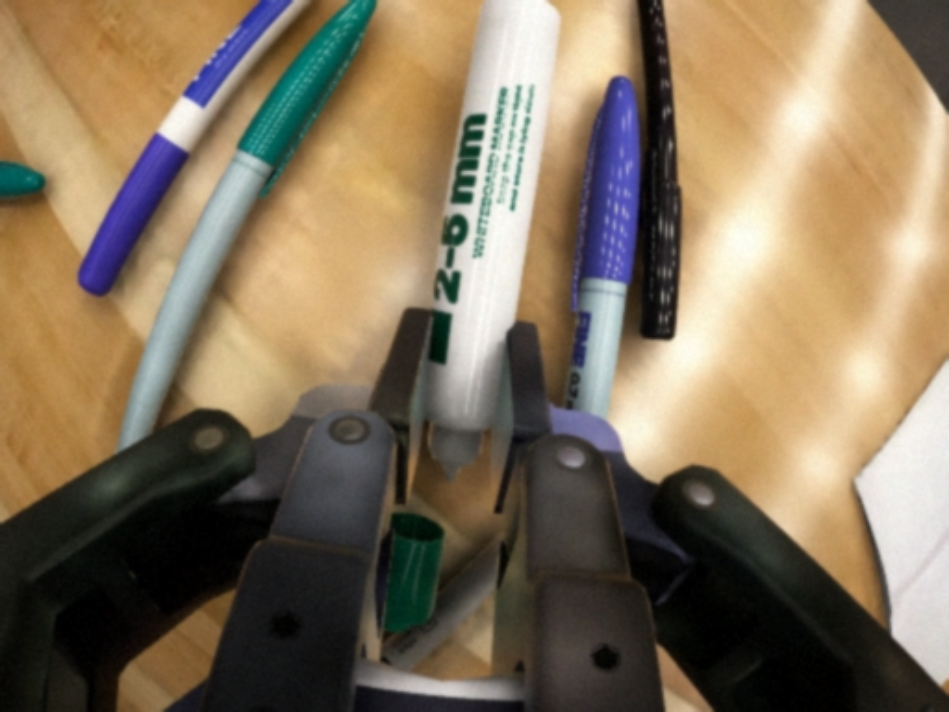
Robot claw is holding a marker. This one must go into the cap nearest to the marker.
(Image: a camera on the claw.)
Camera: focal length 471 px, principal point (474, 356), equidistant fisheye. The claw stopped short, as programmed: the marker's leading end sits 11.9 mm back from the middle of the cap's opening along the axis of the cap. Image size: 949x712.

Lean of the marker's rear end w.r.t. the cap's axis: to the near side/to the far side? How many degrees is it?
near side, 8°

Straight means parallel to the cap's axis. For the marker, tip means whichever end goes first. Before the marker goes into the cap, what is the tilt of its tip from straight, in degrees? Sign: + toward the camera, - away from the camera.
-8°

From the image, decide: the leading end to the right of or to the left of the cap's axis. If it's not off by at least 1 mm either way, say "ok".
right

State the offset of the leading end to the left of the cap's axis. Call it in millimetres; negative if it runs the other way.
-6

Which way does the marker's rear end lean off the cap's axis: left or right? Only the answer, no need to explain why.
left
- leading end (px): (450, 481)
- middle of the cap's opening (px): (412, 526)
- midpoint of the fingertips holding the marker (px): (466, 355)
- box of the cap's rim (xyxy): [382, 512, 442, 541]
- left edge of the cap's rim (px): (383, 518)
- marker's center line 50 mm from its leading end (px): (483, 257)
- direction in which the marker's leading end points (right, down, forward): [-0.15, 0.97, 0.19]
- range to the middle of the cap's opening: 11.0 cm
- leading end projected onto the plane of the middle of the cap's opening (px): (438, 527)
